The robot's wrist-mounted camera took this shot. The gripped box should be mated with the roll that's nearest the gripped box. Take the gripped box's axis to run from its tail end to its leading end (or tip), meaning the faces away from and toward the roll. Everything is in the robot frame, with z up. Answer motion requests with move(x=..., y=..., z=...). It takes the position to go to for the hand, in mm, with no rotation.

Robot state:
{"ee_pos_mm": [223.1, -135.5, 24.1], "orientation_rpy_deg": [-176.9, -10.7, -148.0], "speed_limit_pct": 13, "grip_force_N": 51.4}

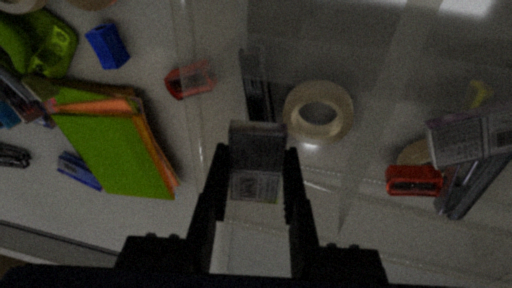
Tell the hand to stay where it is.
move(x=223.1, y=-135.5, z=24.1)
